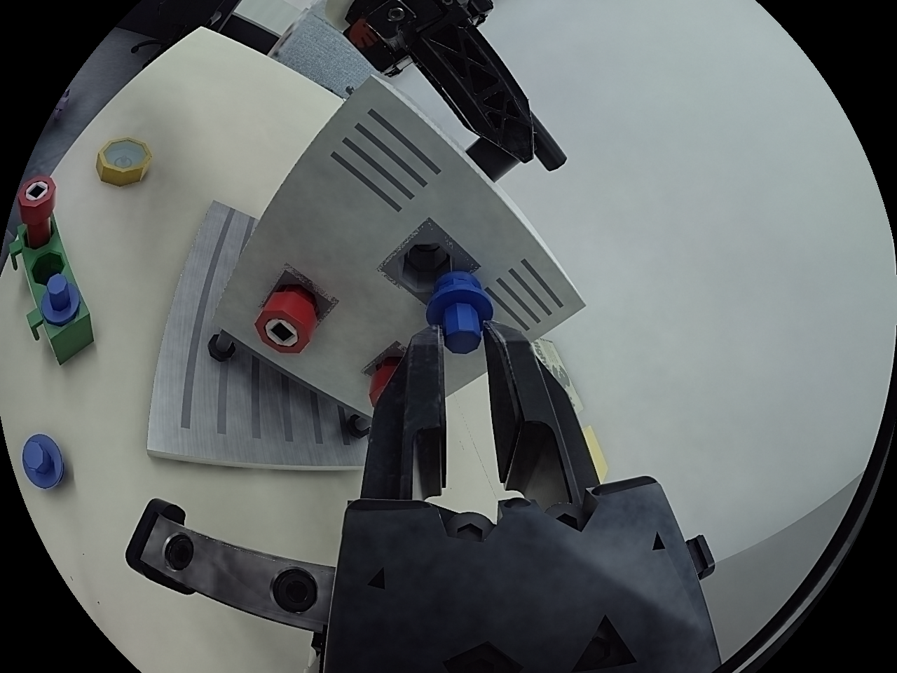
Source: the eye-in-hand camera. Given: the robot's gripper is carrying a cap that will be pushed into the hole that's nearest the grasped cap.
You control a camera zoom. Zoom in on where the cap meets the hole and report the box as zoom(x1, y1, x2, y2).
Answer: zoom(360, 150, 570, 360)
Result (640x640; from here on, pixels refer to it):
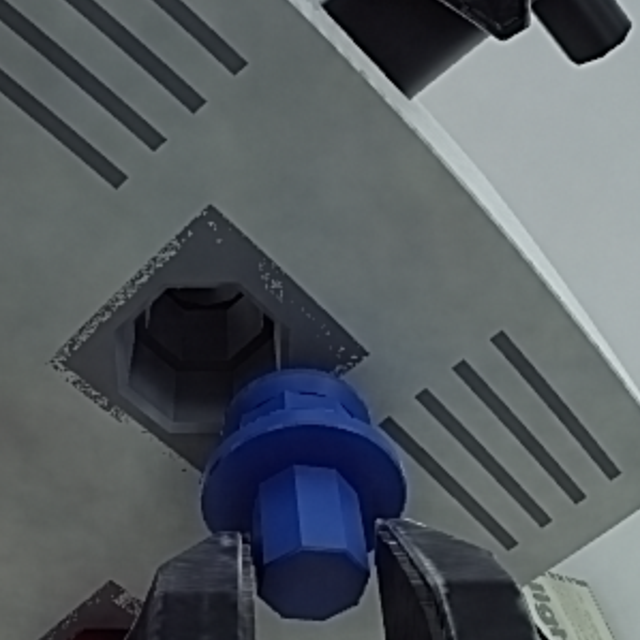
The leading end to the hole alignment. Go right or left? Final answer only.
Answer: Left
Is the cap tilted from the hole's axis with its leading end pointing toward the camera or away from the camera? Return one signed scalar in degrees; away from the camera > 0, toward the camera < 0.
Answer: -5
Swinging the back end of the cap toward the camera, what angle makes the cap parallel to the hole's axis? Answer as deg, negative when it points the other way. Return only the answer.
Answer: 5
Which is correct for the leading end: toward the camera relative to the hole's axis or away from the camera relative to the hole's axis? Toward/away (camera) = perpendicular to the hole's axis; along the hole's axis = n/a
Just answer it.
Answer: Away
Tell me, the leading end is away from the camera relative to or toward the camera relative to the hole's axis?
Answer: Away
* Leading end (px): (295, 419)
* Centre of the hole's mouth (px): (202, 358)
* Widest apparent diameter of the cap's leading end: 139 px
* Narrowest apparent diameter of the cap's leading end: 109 px
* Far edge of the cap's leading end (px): (296, 471)
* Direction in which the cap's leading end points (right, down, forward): [-0.05, -0.72, 0.69]
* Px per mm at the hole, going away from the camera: 7.2
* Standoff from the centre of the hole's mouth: 2.0 mm
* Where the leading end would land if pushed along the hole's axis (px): (294, 410)
